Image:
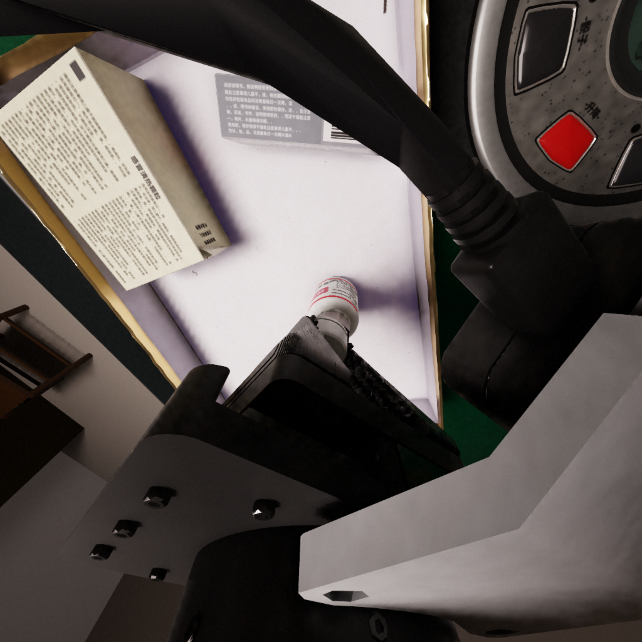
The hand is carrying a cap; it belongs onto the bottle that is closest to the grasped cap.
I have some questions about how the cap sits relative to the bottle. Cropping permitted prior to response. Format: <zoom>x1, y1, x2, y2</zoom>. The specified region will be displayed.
<zoom>270, 290, 370, 390</zoom>
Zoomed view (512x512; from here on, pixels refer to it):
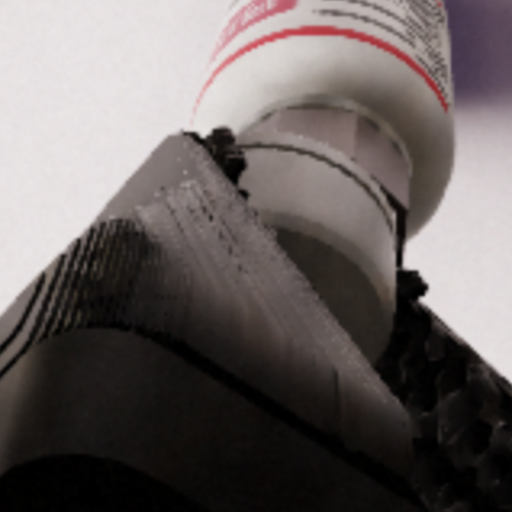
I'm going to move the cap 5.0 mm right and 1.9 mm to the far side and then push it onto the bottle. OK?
No. Tilt the cap's back end 4.8° to the near side, pivoting on its leading end. Then make that move, and push it straight on.
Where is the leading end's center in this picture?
(268, 233)
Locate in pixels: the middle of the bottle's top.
(310, 236)
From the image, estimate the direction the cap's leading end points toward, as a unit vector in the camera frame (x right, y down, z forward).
[0.08, -0.58, 0.81]
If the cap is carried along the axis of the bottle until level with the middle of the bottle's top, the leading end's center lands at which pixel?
(271, 217)
